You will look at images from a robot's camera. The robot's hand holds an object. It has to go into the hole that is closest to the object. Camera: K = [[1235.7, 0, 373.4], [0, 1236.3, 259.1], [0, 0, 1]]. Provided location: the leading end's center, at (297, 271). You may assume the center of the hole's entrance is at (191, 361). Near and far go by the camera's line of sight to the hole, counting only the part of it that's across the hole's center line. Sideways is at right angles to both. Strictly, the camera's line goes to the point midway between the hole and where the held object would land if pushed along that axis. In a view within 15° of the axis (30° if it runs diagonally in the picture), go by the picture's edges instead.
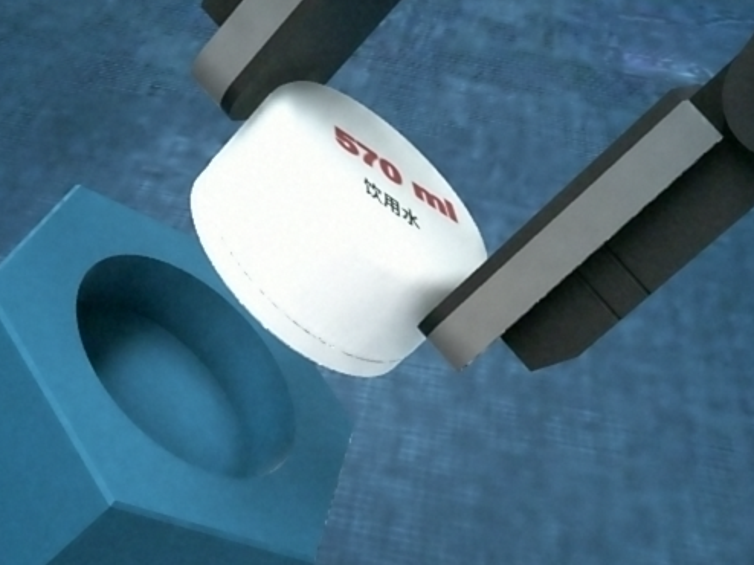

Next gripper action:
Move the object 0.8 mm up in the image and 1.7 mm farther from the camera. Then slide it straight in.

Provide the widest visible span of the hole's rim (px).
274

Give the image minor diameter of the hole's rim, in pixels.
153

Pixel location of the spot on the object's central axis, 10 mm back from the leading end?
(351, 216)

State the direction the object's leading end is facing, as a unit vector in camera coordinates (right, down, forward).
[-0.66, 0.64, 0.40]

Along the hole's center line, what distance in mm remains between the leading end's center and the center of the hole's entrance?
20.9 mm

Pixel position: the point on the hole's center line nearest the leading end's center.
(297, 261)

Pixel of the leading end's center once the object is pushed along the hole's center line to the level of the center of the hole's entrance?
(190, 371)
